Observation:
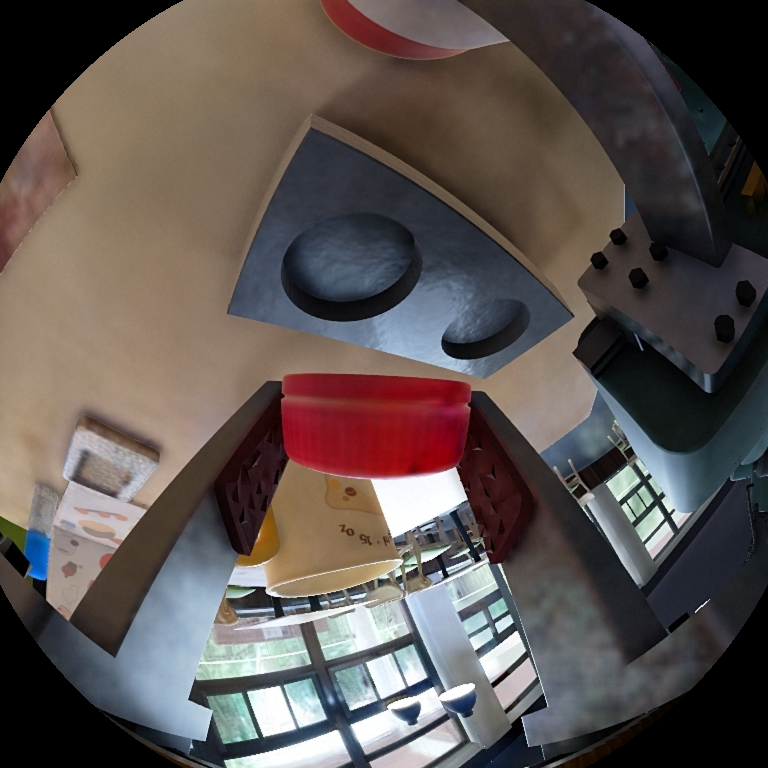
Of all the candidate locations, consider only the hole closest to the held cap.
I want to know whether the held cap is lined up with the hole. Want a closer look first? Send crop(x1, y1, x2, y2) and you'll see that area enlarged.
crop(100, 80, 560, 540)
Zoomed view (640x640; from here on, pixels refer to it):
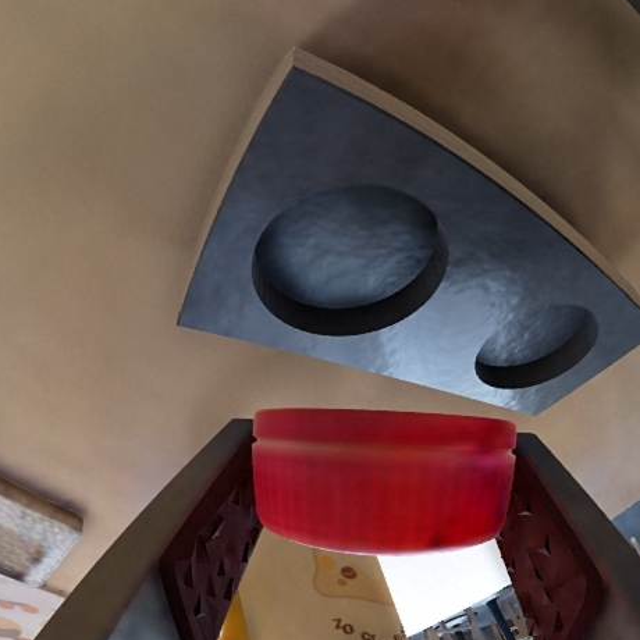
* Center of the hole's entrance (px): (351, 270)
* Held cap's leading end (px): (385, 418)
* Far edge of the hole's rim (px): (364, 333)
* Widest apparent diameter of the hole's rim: 199 px
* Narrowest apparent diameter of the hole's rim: 150 px
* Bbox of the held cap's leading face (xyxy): [254, 407, 516, 425]
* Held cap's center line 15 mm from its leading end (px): (381, 511)
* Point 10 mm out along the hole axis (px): (357, 301)
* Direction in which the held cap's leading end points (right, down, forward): [0.05, -1.00, 0.03]
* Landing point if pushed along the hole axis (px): (354, 262)
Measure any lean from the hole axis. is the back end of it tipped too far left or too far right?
left
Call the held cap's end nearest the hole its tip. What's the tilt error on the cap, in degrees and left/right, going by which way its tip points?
13.9° right
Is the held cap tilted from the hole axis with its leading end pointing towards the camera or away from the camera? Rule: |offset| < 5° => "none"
Towards
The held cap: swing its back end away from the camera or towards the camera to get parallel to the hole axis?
Towards
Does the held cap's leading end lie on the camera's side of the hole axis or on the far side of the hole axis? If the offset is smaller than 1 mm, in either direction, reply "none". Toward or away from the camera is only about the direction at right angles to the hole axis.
Camera's side
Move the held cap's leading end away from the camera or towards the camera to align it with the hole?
Away
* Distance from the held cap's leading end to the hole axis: 2.3 mm
